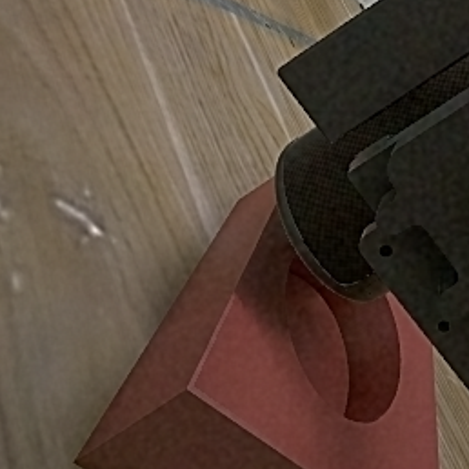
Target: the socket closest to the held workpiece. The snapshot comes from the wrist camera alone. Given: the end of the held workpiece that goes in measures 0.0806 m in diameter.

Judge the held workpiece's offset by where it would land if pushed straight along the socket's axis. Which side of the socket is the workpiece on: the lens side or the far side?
the lens side
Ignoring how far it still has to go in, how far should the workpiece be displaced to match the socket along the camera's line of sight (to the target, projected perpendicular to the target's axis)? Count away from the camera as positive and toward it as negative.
+20 mm
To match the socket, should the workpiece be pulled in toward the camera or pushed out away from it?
Pushed out
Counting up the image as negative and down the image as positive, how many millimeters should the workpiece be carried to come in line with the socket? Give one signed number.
+43 mm
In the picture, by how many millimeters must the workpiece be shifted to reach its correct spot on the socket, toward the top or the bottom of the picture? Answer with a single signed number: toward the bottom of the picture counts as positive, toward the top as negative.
+43 mm
